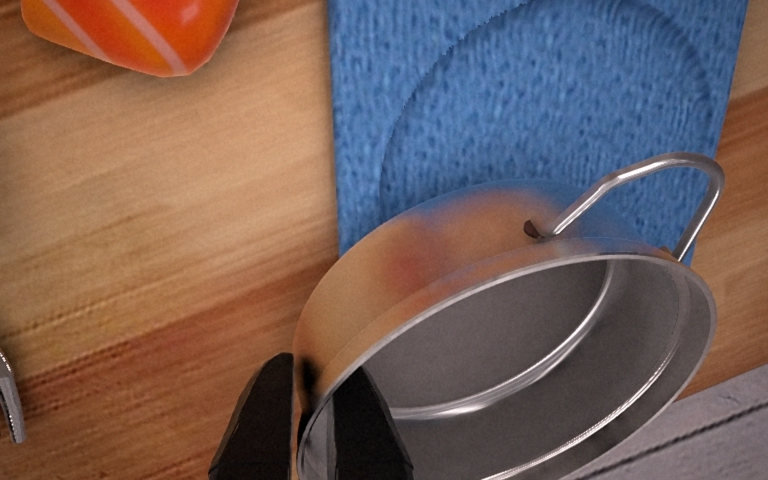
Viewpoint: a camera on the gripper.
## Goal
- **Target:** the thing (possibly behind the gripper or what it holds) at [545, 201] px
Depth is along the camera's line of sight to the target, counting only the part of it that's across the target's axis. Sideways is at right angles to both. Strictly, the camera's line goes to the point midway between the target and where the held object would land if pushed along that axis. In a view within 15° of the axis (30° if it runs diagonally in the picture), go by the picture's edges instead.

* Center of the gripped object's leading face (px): (463, 312)
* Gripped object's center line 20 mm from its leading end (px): (494, 374)
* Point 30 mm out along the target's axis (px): (604, 262)
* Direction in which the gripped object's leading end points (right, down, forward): [-0.28, -0.66, 0.69]
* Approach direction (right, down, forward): [-0.23, -0.51, 0.83]
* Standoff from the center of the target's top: 10.9 mm
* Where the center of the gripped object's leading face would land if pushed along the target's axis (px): (450, 288)
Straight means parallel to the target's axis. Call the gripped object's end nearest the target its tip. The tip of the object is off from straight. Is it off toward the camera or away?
toward
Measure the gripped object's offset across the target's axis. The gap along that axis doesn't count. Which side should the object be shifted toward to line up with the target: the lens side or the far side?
the lens side
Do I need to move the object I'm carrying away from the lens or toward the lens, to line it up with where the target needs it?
I need to move it toward the lens.
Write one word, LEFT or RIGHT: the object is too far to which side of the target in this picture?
LEFT
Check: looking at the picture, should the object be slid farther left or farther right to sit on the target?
Farther right
